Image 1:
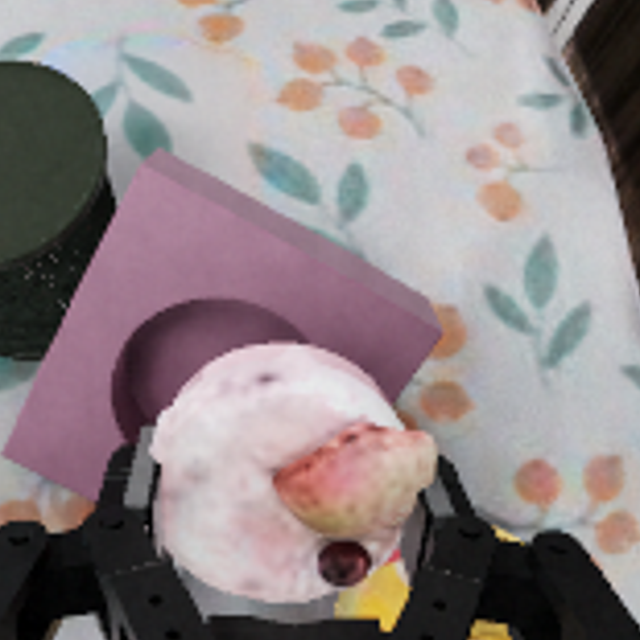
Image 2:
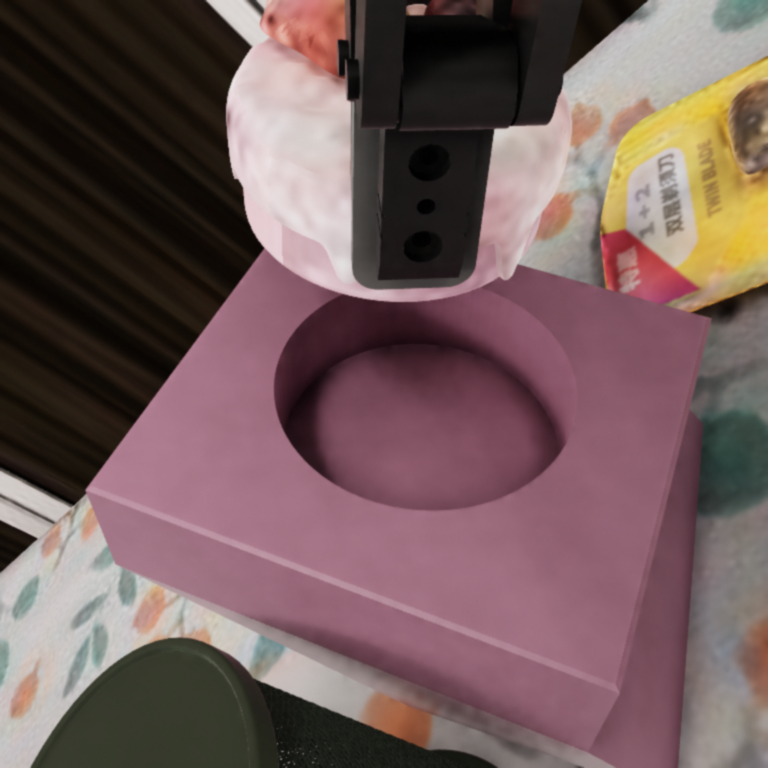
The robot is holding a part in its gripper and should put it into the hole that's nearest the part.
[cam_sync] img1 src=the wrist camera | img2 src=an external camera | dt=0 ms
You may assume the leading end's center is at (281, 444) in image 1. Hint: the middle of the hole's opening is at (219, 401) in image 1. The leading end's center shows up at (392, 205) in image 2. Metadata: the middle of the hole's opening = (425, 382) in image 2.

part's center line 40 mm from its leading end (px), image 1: (279, 540)
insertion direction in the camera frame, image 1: [0.06, -0.43, 0.90]
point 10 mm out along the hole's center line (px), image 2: (427, 352)
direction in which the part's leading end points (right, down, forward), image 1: [0.05, -0.47, 0.88]
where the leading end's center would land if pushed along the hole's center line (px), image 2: (388, 321)
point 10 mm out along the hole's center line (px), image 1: (216, 417)
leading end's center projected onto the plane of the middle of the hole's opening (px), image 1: (283, 386)
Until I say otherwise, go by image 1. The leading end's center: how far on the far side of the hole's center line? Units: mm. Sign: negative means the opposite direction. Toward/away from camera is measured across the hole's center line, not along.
-8.0
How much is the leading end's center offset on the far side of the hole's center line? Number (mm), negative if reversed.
-8.0
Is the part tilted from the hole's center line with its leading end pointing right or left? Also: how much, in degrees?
left, 1 degree
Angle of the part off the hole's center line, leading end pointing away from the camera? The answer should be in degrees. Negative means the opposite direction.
-2
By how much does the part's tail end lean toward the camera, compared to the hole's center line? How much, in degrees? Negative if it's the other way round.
-2
